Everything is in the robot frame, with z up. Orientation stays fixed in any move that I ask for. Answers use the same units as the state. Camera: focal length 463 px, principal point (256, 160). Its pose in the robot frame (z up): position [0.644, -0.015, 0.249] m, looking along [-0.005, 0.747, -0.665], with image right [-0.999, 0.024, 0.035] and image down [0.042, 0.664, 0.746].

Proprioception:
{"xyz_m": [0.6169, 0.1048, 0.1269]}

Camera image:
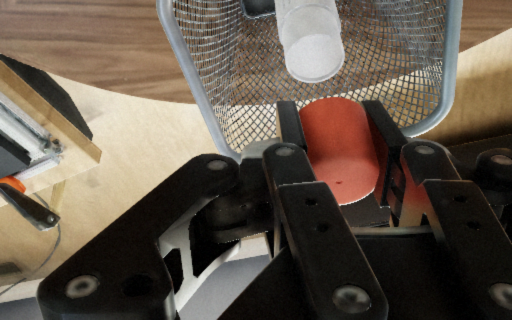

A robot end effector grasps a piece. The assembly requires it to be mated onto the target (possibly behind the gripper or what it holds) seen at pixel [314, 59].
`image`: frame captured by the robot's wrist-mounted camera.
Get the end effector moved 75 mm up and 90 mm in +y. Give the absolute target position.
[0.6169, 0.1948, 0.2019]

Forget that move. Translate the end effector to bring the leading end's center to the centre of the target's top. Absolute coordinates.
[0.6187, 0.0989, 0.0962]
